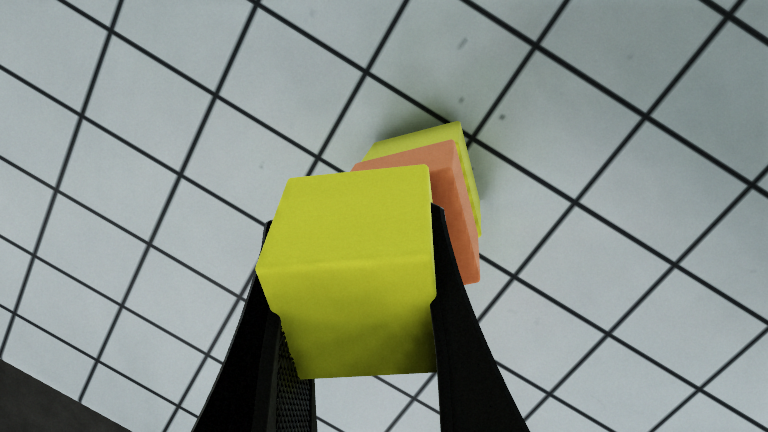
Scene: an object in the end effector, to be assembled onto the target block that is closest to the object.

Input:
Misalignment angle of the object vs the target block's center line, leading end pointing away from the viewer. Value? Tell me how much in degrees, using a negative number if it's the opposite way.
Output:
-12.1

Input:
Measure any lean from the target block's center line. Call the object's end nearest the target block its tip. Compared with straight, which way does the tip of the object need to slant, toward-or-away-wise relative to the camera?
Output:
Away from the camera

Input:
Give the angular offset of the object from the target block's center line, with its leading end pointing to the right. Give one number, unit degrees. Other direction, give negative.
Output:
-9.4

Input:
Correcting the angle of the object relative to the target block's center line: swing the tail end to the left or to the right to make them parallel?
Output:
left

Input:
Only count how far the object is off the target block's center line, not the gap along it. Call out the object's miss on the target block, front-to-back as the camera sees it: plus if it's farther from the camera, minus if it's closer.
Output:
-3 mm

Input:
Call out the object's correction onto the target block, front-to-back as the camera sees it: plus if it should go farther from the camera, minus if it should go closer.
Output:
+3 mm

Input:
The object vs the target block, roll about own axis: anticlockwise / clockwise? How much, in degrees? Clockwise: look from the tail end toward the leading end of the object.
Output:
clockwise, 9.5 degrees

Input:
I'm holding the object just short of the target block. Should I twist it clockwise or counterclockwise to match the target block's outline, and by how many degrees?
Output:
Counterclockwise, 9.5 degrees.

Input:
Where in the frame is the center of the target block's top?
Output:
x=406, y=240

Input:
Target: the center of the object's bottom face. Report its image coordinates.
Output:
x=368, y=227

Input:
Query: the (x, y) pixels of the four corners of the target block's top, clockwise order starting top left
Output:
x=329, y=196, x=451, y=166, x=481, y=284, x=366, y=305

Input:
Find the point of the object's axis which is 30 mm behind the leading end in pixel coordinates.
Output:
x=357, y=311

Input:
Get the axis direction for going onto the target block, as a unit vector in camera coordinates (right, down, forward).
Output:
[0.15, -0.36, 0.92]

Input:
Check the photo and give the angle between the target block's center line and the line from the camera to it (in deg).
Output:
24.9 degrees

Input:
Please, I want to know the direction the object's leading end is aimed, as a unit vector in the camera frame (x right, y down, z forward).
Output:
[0.05, -0.59, 0.81]

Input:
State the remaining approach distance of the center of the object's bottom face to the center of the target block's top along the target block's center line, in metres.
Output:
0.007 m

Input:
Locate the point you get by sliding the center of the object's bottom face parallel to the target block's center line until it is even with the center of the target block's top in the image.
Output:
x=372, y=217

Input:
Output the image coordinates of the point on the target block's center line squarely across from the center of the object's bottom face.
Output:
x=403, y=250
